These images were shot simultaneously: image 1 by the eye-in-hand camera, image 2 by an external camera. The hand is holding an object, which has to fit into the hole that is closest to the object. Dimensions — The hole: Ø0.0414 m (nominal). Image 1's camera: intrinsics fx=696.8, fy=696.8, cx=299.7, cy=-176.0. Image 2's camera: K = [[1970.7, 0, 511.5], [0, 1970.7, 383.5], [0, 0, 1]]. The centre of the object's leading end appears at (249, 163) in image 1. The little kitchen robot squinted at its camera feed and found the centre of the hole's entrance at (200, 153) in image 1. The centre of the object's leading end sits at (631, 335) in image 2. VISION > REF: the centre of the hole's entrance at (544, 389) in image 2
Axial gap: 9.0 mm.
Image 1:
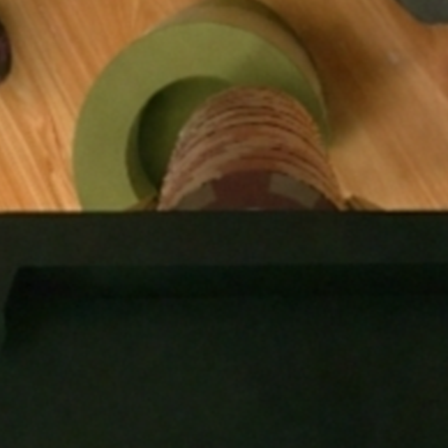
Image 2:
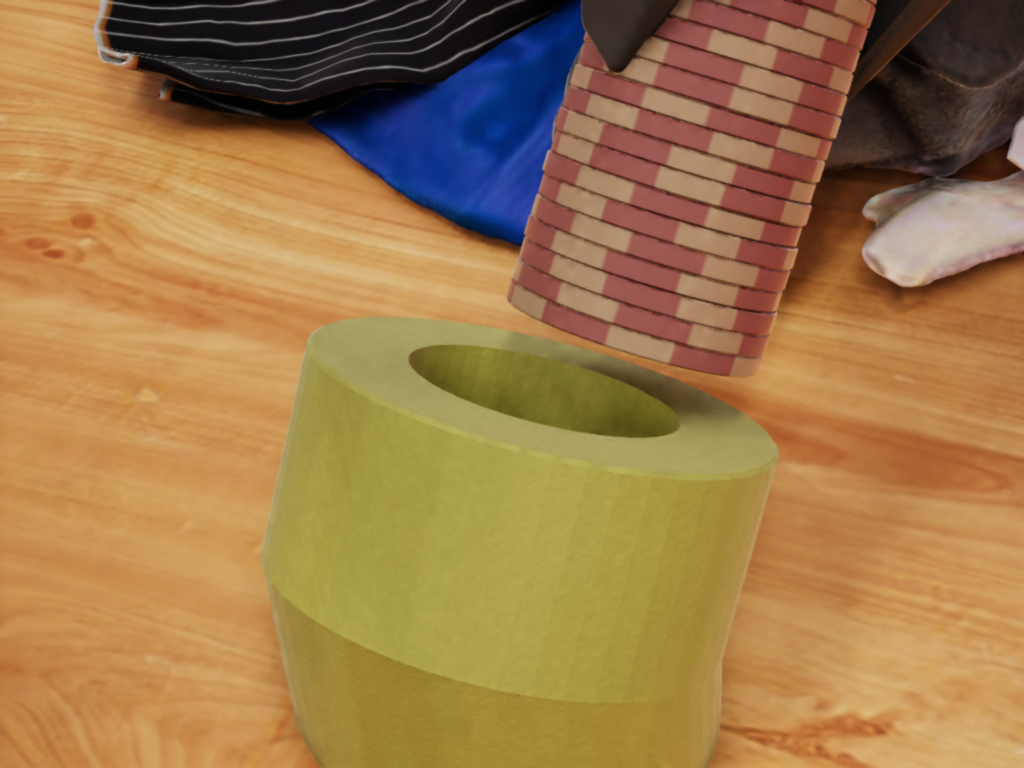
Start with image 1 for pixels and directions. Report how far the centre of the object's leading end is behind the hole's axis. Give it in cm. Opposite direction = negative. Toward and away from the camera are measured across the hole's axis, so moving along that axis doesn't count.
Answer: -0.46
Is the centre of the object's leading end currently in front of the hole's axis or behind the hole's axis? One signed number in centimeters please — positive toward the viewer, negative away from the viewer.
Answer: 0.46
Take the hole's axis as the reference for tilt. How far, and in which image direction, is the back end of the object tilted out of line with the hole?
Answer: 4° to the right
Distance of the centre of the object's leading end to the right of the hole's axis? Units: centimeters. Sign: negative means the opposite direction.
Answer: 1.34
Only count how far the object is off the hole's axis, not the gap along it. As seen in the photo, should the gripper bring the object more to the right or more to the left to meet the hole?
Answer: It should bring it more to the left.
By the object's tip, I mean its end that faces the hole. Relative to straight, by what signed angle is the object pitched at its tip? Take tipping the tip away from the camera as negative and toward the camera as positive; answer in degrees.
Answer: -2°
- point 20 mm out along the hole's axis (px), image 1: (188, 180)
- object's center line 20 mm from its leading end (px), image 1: (250, 191)
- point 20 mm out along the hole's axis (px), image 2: (577, 258)
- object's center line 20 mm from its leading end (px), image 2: (670, 207)
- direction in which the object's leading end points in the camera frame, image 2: [-0.28, 0.94, 0.17]
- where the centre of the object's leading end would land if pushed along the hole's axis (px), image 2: (616, 392)
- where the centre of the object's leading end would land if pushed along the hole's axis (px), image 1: (251, 151)
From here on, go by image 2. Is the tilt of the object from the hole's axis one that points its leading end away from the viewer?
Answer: no
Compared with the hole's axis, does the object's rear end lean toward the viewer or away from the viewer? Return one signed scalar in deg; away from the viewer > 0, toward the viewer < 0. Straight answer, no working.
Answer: 4
